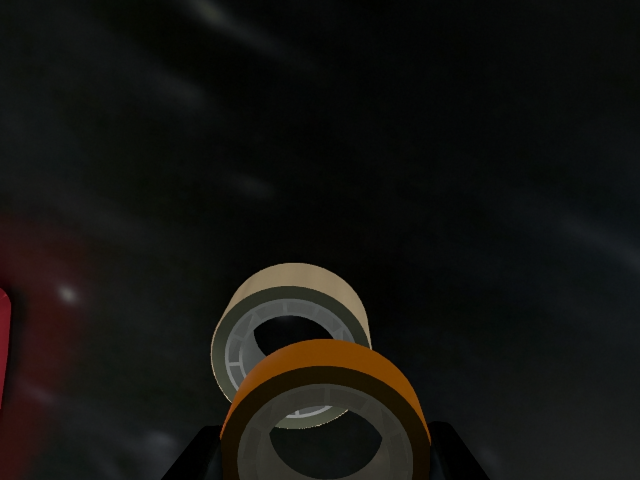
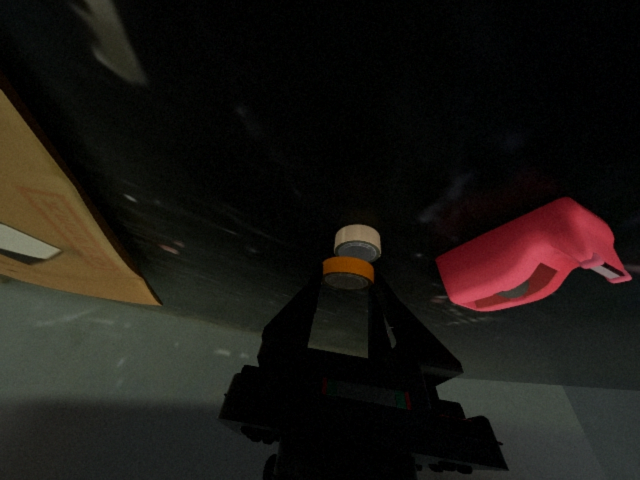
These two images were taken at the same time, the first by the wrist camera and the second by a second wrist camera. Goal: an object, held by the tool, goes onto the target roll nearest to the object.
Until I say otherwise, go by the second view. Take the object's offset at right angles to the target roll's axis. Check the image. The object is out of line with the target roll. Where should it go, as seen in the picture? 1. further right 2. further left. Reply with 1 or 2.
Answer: 1

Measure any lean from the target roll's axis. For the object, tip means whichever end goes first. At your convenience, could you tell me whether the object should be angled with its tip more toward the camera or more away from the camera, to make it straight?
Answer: Away

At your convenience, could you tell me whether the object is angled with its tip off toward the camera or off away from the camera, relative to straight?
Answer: Toward

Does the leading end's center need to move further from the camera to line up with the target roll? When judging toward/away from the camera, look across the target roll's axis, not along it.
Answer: Yes

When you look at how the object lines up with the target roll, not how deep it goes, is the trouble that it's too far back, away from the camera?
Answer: No
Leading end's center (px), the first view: (325, 428)
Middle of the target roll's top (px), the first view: (291, 360)
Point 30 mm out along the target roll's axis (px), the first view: (277, 438)
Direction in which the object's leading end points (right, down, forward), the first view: [0.03, -0.19, 0.98]
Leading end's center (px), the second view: (347, 267)
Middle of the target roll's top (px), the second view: (356, 253)
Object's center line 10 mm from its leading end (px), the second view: (346, 279)
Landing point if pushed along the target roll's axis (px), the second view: (348, 248)
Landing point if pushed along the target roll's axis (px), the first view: (327, 379)
